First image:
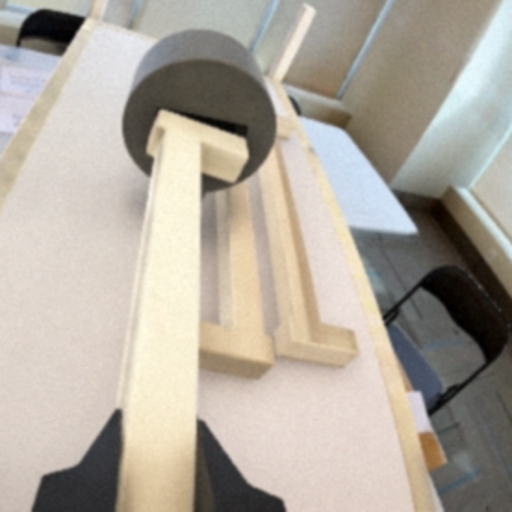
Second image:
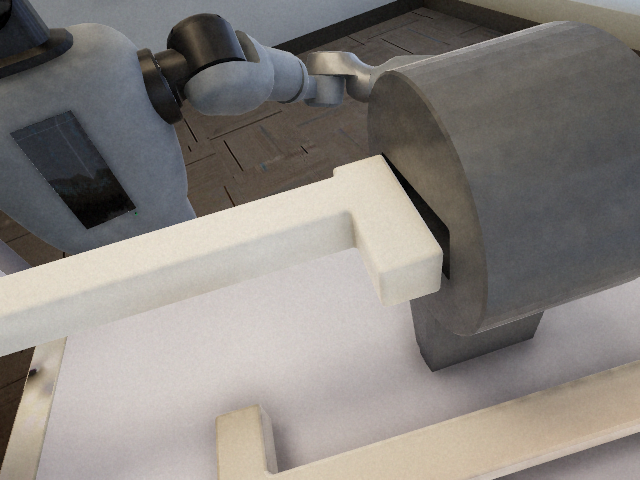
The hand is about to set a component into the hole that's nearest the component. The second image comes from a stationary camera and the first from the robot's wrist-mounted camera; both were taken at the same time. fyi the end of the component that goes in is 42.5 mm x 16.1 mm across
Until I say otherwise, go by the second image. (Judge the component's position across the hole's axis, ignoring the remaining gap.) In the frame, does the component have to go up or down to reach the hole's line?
It has to go up in the frame.
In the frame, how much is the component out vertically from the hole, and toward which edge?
2 mm, toward the bottom edge
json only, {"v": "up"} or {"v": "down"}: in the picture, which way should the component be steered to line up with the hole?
{"v": "up"}
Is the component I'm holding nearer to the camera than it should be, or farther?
It's farther than it should be.
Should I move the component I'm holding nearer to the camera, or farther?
I should move it nearer.
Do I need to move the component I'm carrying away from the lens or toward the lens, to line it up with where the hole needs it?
I need to move it toward the lens.
